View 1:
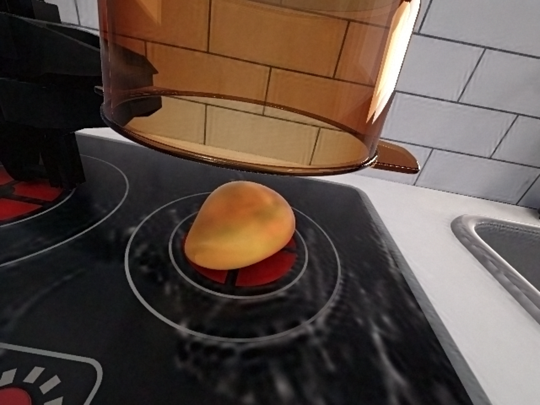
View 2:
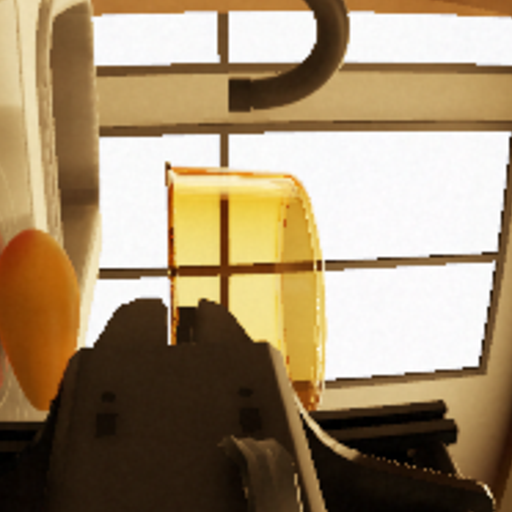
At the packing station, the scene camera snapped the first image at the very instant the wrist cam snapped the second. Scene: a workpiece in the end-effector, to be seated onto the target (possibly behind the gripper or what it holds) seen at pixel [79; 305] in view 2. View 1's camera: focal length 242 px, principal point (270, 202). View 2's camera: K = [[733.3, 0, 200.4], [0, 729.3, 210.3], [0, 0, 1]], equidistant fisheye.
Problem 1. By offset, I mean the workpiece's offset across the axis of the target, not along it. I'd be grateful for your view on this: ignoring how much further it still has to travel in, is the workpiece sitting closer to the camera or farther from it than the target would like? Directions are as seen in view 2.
closer

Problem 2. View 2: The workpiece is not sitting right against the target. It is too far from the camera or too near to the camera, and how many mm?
Too near to the camera, by 1.8 mm.

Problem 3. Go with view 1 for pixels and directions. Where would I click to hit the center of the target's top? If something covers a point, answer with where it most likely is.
(247, 190)

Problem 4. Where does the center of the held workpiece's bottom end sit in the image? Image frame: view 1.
(250, 122)

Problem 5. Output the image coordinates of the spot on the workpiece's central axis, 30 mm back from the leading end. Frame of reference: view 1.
(264, 14)

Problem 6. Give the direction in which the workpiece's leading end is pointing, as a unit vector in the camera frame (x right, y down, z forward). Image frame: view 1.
[-0.17, 0.85, 0.50]

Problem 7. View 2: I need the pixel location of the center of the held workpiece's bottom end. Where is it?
(169, 308)

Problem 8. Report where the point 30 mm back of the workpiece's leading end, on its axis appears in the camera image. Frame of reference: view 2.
(272, 304)

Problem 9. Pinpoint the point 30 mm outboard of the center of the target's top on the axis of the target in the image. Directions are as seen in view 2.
(181, 301)

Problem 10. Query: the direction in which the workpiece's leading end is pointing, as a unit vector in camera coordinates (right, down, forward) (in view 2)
[-1.00, 0.03, -0.05]

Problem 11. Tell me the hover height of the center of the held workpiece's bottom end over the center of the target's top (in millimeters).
26.5 mm

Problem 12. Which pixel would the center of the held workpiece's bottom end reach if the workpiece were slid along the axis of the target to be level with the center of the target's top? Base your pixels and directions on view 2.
(78, 310)

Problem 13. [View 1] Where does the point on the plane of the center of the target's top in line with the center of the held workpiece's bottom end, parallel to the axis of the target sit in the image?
(241, 190)

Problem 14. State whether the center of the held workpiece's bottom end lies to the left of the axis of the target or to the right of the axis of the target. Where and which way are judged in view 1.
left

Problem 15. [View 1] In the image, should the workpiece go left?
No
